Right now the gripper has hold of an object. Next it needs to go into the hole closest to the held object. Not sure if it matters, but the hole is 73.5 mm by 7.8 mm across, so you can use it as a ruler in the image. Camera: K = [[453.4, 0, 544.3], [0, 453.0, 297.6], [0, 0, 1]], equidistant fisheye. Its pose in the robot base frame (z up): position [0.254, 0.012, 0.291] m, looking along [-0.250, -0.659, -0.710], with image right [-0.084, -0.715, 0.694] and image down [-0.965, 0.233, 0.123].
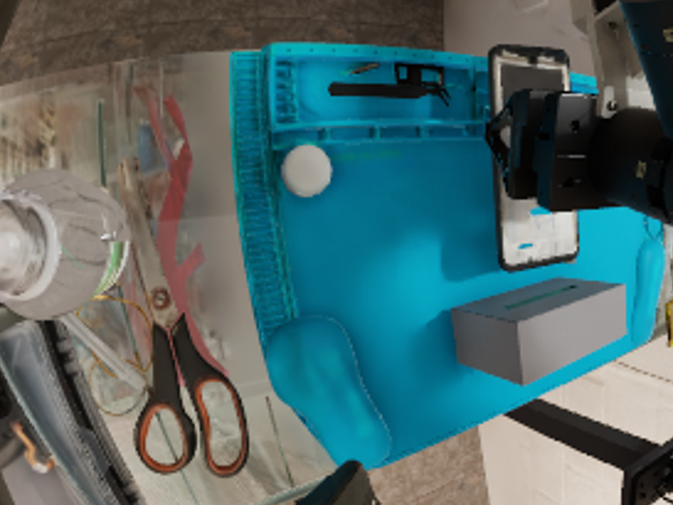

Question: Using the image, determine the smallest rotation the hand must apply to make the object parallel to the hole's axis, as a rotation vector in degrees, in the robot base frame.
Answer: [0, 1, 0]
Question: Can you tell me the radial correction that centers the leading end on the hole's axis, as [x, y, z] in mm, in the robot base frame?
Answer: [-0.1, -5.2, -5.6]
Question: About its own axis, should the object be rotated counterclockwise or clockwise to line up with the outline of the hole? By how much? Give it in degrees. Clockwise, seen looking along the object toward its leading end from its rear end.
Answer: counterclockwise, 10°
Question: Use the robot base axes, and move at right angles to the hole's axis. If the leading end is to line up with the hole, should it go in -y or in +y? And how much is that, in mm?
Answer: Can't tell exactly from this view: somewhere between 9.0 mm -y and 2.0 mm +y. I'd look again from closer, or from another side.
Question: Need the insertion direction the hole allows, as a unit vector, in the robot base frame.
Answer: [-1.00, 0.02, 0.00]
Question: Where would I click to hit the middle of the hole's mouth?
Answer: [543, 296]
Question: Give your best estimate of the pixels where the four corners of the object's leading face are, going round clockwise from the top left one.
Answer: [503, 272], [570, 259], [576, 260], [508, 273]
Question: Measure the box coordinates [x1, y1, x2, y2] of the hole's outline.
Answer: [505, 286, 577, 307]
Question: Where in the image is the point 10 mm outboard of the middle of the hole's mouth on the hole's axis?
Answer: [542, 283]
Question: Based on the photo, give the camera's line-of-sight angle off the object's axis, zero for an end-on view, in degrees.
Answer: 80°
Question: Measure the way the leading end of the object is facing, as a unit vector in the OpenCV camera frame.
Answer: [0.07, 0.97, 0.25]
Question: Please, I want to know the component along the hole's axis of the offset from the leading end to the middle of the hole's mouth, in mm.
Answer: 25.3 mm
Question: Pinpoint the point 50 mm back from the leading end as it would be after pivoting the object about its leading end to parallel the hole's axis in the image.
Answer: [536, 200]
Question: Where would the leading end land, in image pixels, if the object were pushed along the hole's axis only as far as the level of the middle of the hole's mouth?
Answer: [543, 298]
